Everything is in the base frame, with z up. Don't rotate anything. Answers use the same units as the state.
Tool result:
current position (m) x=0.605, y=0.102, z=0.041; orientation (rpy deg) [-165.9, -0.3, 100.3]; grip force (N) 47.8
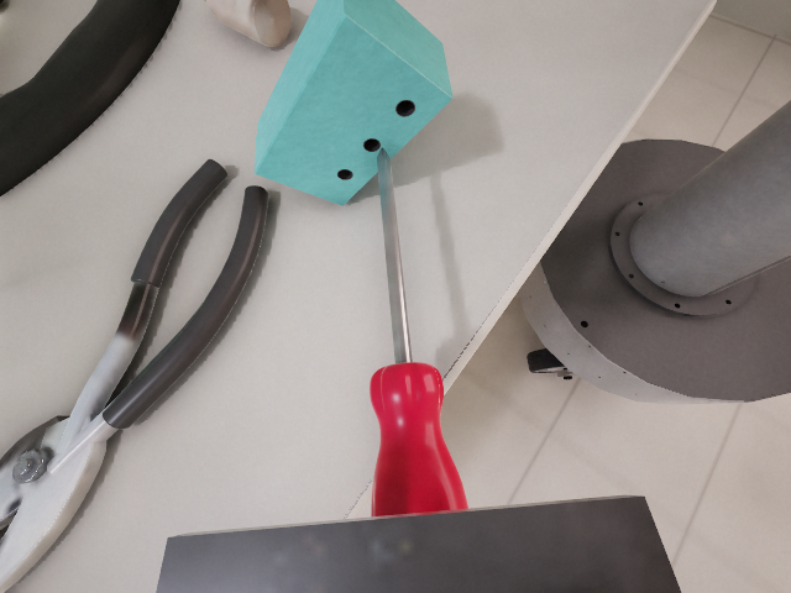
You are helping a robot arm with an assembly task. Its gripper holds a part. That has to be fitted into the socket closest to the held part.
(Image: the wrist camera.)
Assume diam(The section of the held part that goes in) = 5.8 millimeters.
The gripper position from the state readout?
x=0.605, y=0.102, z=0.041
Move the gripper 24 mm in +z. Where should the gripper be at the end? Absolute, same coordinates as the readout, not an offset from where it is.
x=0.605, y=0.102, z=0.065
